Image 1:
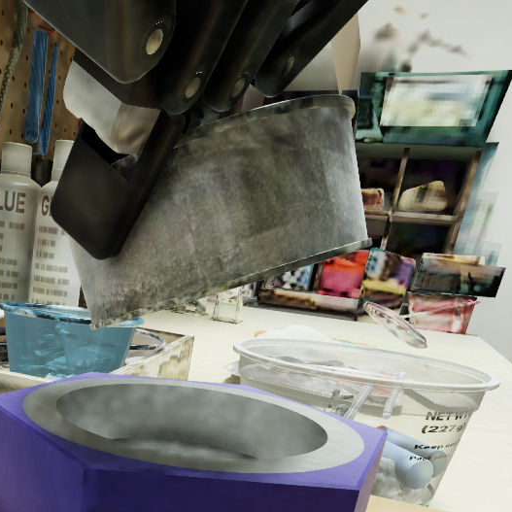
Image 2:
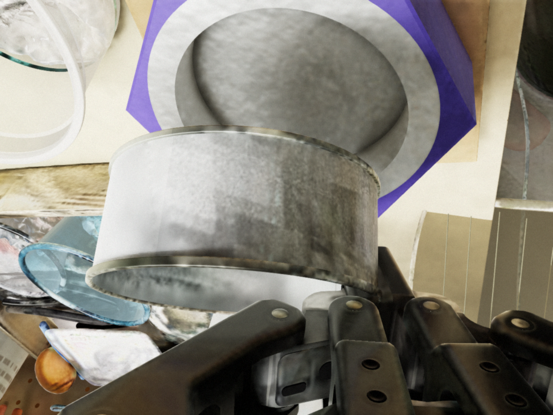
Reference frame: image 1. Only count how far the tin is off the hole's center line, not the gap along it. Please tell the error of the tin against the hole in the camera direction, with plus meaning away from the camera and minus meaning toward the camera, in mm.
+5 mm

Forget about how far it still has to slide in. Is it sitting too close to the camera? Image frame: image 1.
No

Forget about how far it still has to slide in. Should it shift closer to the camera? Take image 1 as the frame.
Yes

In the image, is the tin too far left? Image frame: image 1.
No

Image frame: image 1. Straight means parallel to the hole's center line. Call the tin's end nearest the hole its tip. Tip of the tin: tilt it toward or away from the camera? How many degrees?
Away, 2.7°

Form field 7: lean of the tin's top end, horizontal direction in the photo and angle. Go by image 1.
Left, 22.0°
